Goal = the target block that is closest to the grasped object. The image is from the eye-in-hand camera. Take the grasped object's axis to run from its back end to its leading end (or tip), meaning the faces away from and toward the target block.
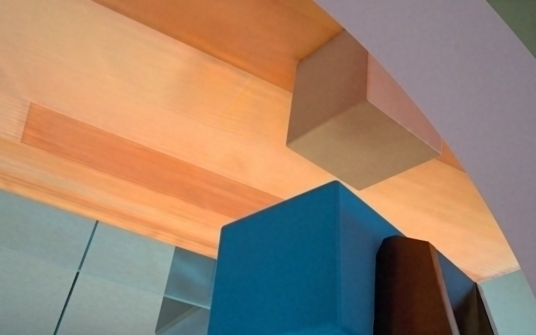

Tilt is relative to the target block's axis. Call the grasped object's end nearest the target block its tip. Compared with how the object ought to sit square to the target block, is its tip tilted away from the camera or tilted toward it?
Away from the camera
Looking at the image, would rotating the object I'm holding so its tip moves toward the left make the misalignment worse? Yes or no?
Yes
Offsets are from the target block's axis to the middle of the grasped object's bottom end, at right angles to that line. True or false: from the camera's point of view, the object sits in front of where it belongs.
True
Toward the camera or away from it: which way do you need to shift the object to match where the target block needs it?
Away
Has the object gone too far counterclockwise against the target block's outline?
No
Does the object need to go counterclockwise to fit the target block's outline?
Yes
